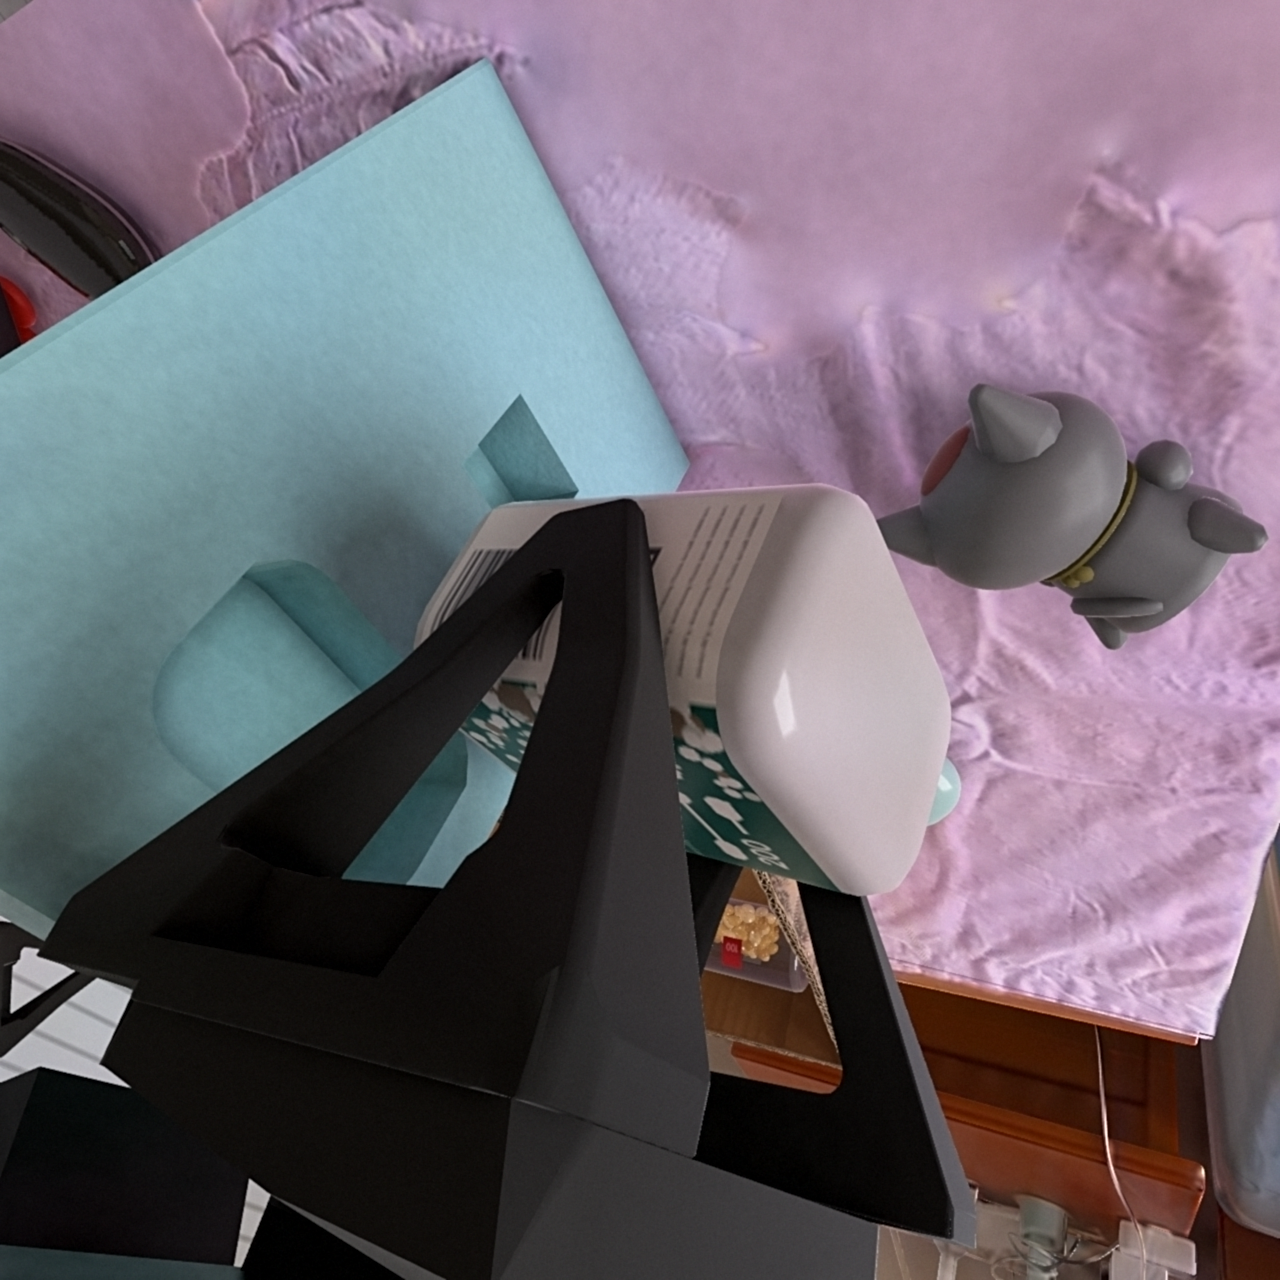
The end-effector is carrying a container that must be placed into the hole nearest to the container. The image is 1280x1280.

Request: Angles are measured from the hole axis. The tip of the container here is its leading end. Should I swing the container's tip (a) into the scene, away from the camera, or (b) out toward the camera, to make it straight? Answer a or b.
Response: b
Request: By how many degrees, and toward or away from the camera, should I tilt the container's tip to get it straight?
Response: 4 degrees, toward the camera.
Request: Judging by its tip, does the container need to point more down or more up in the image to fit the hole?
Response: down
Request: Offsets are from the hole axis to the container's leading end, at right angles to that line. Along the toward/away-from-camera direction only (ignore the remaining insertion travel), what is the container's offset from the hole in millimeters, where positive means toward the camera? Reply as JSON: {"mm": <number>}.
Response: {"mm": -23.7}
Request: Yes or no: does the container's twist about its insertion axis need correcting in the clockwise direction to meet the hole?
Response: Yes
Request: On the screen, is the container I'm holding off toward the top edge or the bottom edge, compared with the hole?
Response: top
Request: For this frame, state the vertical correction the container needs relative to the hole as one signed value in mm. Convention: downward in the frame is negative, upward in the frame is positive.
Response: -10.5 mm
